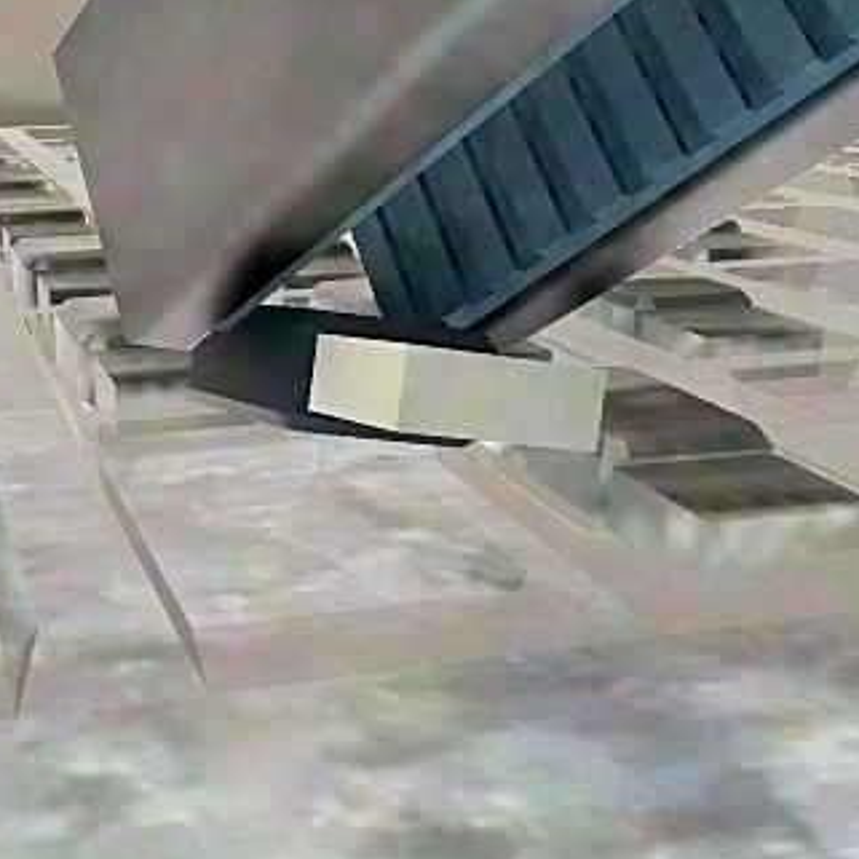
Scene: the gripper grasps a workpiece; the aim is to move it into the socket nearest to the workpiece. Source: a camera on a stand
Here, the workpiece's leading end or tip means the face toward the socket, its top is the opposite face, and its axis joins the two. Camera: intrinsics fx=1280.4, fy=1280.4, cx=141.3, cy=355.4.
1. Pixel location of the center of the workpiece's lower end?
(361, 433)
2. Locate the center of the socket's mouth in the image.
(272, 492)
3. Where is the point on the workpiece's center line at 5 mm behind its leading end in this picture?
(371, 353)
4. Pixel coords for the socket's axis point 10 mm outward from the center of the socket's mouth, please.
(273, 343)
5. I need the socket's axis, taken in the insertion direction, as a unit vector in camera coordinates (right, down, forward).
[0.02, 0.97, 0.26]
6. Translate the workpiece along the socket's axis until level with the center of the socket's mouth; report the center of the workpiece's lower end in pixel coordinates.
(359, 508)
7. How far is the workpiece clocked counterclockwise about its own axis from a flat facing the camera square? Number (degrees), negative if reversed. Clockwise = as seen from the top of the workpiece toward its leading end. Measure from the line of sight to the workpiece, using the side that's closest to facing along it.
29
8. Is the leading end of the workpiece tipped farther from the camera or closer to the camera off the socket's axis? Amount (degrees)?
14° closer
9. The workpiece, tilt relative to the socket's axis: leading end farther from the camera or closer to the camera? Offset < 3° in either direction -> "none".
closer
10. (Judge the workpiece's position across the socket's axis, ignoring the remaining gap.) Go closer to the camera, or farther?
Farther.
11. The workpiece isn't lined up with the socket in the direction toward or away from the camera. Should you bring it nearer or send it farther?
Farther
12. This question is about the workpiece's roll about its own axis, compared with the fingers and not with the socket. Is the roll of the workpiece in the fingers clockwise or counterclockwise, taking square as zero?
clockwise
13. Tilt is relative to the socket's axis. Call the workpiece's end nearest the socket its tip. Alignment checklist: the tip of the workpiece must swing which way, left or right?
right
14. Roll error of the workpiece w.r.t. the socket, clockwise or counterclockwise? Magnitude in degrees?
6° counterclockwise
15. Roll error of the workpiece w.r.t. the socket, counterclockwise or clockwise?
counterclockwise
